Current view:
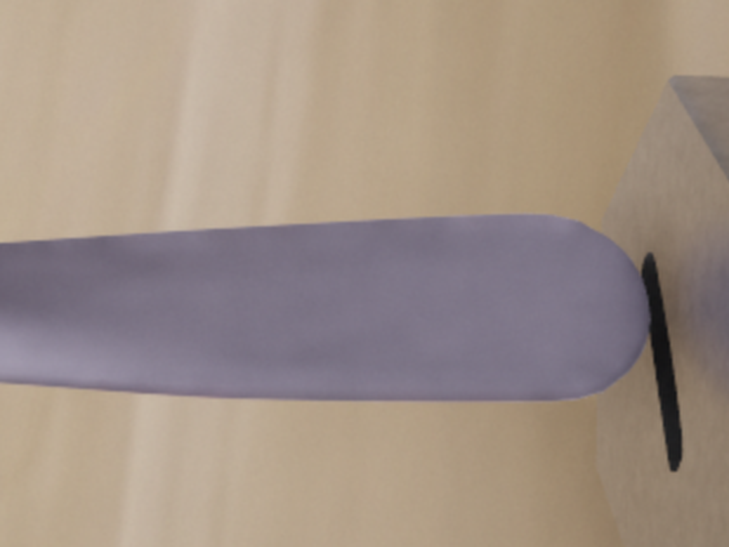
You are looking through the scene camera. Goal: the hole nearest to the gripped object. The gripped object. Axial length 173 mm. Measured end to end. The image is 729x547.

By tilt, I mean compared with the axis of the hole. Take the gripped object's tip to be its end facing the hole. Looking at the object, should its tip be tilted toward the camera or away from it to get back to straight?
away
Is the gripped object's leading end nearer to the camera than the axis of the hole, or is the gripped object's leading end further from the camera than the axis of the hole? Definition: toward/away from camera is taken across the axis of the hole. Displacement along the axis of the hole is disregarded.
nearer
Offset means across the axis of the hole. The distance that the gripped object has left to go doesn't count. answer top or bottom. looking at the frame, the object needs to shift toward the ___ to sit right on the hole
bottom
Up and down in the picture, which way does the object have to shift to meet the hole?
Down
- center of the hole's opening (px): [662, 356]
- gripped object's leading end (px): [647, 306]
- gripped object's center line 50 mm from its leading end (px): [113, 300]
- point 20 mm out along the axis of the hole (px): [447, 347]
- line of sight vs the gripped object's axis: 78°
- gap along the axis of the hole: 1.8 mm
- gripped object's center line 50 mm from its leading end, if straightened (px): [112, 284]
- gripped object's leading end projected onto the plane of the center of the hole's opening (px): [667, 307]
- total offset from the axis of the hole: 4.8 mm
